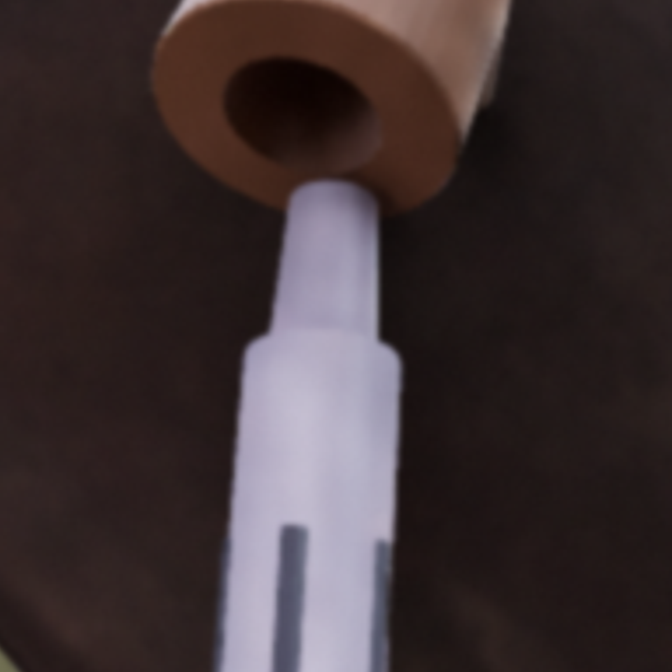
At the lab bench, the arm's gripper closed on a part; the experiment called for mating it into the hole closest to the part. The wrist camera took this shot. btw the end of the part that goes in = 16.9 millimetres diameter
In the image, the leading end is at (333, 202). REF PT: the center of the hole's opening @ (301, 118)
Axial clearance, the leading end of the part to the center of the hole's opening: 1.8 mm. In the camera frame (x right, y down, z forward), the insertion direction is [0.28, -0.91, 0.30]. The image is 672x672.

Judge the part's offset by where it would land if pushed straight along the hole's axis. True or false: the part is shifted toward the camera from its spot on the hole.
False
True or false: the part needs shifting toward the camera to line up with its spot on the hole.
True
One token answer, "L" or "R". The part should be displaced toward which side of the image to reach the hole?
L
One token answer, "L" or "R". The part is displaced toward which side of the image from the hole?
R
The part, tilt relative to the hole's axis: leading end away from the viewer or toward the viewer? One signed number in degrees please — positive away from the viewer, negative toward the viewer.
-6
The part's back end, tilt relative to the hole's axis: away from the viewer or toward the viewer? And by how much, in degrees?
6° away
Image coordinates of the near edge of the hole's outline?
(321, 65)
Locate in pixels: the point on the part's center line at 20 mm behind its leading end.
(322, 359)
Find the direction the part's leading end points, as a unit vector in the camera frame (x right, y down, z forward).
[0.06, -0.99, 0.15]
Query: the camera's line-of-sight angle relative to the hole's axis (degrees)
49
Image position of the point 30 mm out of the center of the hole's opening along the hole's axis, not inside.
(207, 334)
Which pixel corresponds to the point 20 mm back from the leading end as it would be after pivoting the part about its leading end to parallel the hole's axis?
(280, 339)
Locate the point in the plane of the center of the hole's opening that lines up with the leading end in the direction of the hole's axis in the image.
(338, 191)
